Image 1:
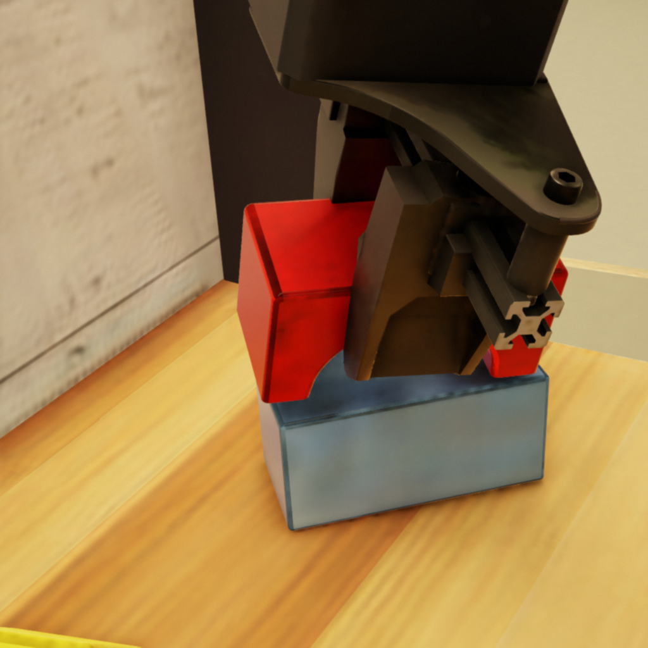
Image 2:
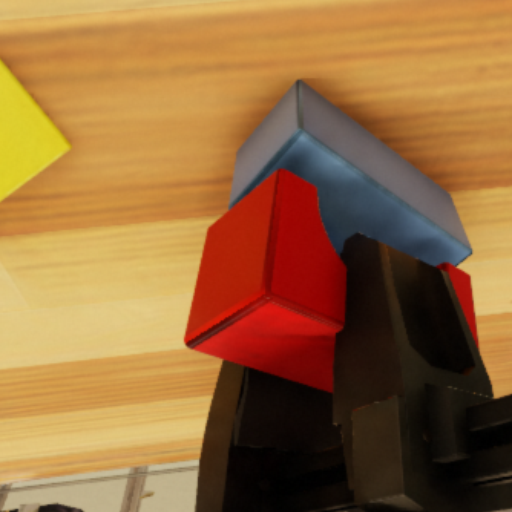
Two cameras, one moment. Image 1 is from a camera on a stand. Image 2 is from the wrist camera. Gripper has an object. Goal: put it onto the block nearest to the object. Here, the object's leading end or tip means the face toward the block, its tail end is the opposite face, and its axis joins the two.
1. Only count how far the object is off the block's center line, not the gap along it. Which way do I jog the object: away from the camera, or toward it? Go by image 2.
away

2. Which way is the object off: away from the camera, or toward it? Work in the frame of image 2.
toward

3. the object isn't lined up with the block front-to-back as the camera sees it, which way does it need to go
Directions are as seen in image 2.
back, away from the camera

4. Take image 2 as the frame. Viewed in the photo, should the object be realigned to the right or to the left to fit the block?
Right

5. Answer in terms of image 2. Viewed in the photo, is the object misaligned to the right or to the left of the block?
Left

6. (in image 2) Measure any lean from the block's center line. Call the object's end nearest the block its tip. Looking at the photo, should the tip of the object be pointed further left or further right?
It should be pointed further left.

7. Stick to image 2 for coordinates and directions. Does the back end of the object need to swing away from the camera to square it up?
No

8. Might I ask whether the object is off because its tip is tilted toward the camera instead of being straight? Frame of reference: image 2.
Yes
